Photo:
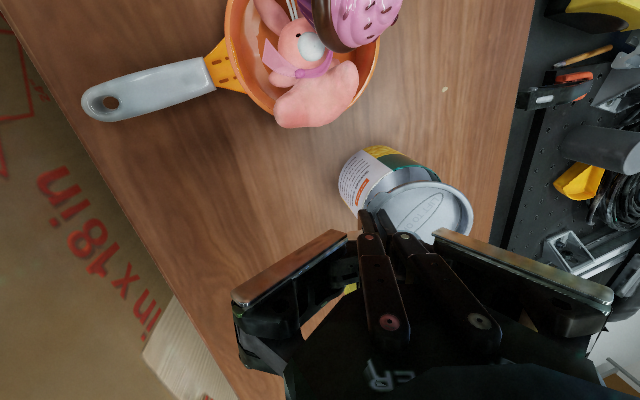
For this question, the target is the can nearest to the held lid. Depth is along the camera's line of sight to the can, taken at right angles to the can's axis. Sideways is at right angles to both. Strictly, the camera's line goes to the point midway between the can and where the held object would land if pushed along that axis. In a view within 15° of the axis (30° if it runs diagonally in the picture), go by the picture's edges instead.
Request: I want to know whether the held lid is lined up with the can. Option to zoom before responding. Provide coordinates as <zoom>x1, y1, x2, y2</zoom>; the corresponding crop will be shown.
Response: <zoom>310, 150, 490, 330</zoom>
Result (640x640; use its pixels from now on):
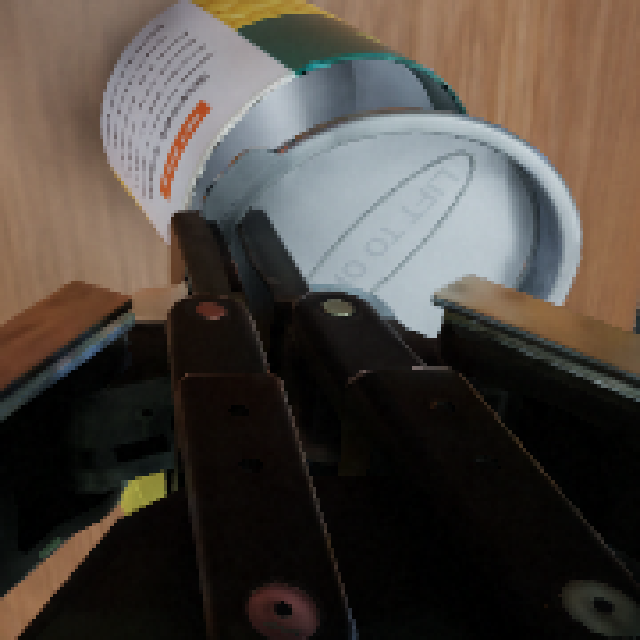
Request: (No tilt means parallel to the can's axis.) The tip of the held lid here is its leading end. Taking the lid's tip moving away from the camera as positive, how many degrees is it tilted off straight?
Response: 11.1°
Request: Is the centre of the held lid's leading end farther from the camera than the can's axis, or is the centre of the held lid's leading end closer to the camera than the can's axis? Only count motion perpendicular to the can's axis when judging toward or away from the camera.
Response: Farther
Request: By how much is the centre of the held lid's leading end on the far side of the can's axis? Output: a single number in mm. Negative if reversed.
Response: 3
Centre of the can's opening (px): [334, 206]
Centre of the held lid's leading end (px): [373, 246]
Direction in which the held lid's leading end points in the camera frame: [0.08, -0.50, 0.86]
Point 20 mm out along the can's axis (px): [391, 256]
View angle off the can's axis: 41.9°
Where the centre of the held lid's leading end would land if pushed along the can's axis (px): [341, 217]
